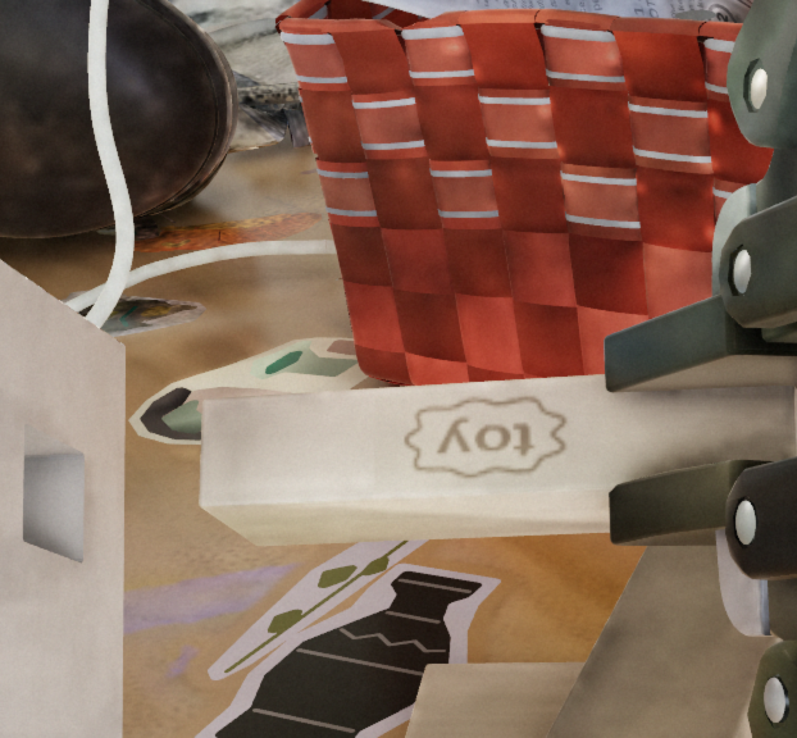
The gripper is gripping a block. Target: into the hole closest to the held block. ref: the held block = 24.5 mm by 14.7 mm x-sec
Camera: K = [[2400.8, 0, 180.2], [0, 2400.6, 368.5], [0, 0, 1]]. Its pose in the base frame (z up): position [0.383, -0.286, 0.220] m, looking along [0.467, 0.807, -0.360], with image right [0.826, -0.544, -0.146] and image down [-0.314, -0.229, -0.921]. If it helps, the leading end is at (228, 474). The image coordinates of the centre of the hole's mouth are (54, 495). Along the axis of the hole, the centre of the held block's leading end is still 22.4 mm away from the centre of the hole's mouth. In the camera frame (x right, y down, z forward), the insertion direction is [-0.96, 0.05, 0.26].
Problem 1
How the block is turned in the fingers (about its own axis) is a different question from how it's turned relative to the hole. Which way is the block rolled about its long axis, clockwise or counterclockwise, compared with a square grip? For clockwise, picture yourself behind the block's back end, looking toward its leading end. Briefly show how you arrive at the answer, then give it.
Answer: Across its leading end, its midline runs from (227, 528) to (230, 421)
Square in the fingers, that would run from (229, 529) to (227, 420)
So it's rolled about 9° clockwise
=> Clockwise
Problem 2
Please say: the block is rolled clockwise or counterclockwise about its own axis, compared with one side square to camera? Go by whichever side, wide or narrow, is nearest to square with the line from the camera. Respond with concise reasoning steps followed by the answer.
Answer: Across its leading end, its midline runs from (227, 528) to (230, 421)
Square to the camera, that would run from (231, 529) to (225, 419)
So it's rolled about 14° clockwise
=> Clockwise
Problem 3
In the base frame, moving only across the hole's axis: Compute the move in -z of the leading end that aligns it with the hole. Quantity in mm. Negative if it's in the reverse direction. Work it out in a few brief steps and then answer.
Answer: Move down in the image ≈ 1.9 mm, along [-0.30, -0.29, -0.91]
Move away from the camera ≈ -6.2 mm, along [0.66, 0.62, -0.42]
z: 1.9 × -0.91 + -6.2 × -0.42 = 0.9 mm
=> -0.9
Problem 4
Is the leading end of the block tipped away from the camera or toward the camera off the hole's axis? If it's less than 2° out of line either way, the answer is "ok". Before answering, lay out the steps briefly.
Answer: If it were straight, the block would be seen about 76° from end-on
It's seen about 72° from end-on
Its back end leans 76 - 72 = 4° toward the camera, so its leading end points away from the camera
=> Away
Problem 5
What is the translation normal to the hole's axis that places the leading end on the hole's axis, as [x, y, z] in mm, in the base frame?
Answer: [-4.7, -4.4, 0.9]
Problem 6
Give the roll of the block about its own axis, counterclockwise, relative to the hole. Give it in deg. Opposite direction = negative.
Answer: -5
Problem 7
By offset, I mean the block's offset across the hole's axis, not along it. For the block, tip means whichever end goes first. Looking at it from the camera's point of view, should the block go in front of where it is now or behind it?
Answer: front
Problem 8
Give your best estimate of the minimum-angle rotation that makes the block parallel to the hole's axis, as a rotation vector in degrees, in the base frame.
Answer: [2, 1, 3]
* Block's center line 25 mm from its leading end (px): (411, 465)
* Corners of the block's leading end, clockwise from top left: (200, 397), (257, 444), (255, 547), (197, 507)
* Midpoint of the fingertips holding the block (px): (687, 441)
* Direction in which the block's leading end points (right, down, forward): [-0.94, 0.06, 0.33]
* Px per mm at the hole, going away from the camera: 2.4
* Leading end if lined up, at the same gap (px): (217, 489)
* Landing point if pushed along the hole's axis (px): (68, 480)
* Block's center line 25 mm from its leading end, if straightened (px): (413, 467)
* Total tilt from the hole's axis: 4°
